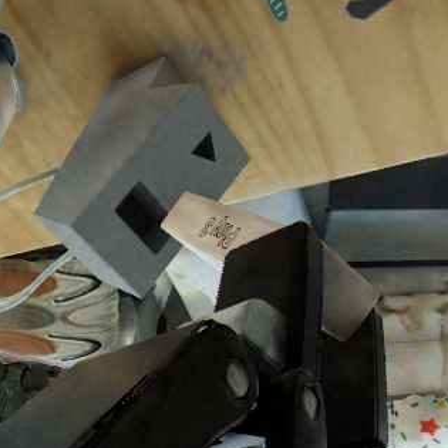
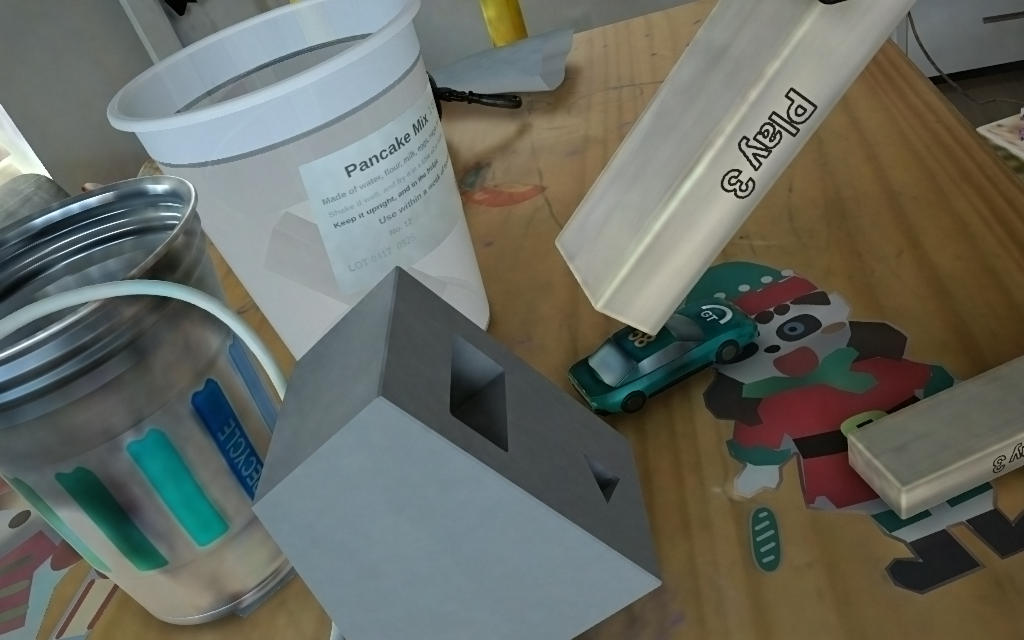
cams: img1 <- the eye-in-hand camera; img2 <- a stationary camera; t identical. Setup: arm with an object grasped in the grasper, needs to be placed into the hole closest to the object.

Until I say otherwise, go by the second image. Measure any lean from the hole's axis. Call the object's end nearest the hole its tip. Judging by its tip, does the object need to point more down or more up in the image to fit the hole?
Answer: up
